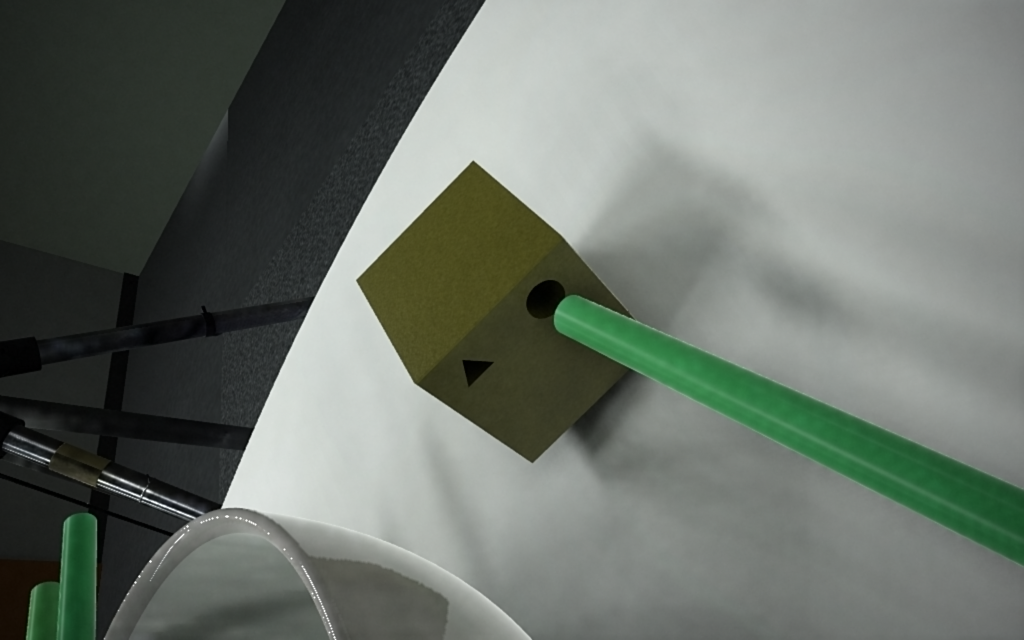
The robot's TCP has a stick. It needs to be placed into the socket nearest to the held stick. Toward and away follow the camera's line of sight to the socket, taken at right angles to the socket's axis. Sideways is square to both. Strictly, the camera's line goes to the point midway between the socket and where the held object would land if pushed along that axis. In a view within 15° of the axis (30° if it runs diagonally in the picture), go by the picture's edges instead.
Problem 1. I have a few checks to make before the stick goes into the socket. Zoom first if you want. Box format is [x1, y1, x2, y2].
[490, 200, 720, 430]
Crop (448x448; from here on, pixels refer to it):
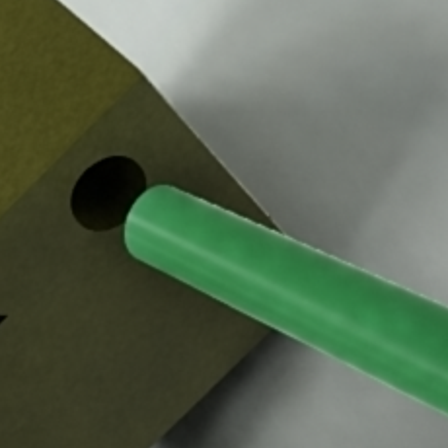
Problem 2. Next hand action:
Swing the stick's back end 14 deg left, pivoting on its leading end. Shift the stick 1 mm left and 1 mm away from the camera. Then guide it straight in.
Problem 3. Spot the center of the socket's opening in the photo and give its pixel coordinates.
[108, 194]
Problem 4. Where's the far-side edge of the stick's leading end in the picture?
[174, 243]
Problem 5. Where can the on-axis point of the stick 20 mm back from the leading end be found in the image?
[303, 293]
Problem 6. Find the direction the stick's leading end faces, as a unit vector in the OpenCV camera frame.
[-0.60, -0.32, 0.73]
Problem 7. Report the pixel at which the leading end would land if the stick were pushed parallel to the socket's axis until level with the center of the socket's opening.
[112, 179]
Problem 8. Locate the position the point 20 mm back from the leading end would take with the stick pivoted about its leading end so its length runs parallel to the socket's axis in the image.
[265, 334]
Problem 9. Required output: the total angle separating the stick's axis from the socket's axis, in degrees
14 deg
